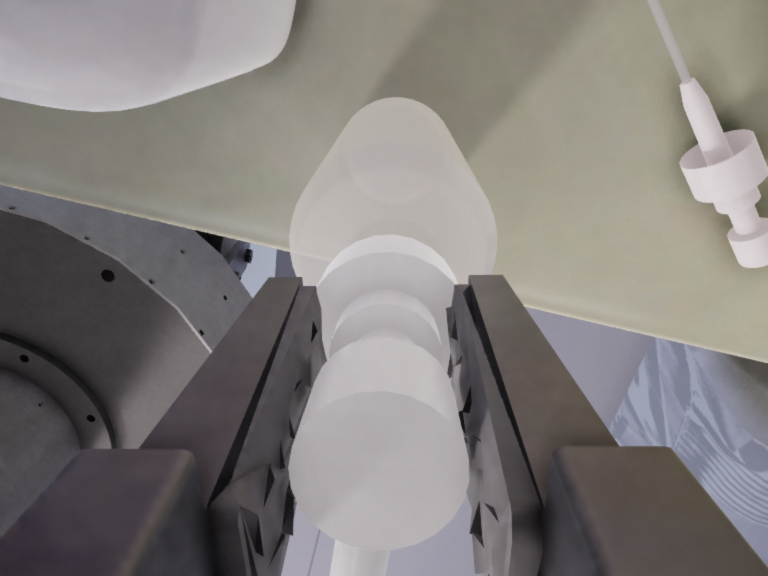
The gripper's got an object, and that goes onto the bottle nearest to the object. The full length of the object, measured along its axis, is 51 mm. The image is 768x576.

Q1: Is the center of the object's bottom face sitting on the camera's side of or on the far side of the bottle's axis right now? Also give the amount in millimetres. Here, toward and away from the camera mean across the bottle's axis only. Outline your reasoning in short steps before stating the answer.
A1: Leading end at (388, 304), bottle at (392, 270)
Gap along the axis ≈ 14.7 mm
Pushed straight on, it lands at (390, 272)
Its miss has a component of 2.6 px away from the camera
Scale that way ≈ 4.67 px/mm
Offset = 2.6 / 4.67 = 0.6 mm
So: 0.6 mm to the far side
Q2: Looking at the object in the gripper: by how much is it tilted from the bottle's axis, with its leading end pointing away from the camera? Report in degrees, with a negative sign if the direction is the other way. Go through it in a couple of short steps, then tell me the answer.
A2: If it were straight, the object would be seen about 26° from end-on
It's seen about 19° from end-on
Its tail end leans 26 - 19 = 7° towards the camera, so its leading end points away from the camera
So: 7
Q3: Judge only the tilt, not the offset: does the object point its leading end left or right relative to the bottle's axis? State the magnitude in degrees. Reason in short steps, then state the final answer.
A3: Leading end at (388, 304)
50 mm back along its center line: (373, 488)
If it were straight, that would be at (378, 541)
The difference has a component of 7.0 px left
At about 11.18 px/mm, that's 7.0 / 11.18 = 0.6 mm
Its tail end leans asin(0.6 / 50) = 1° that way, so its leading end points right
So: 1 degree right
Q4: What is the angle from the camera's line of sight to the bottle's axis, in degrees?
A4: 22
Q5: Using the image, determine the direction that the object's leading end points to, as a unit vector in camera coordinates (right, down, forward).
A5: [0.03, -0.29, 0.96]
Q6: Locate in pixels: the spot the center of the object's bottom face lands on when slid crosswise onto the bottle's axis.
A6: (391, 301)
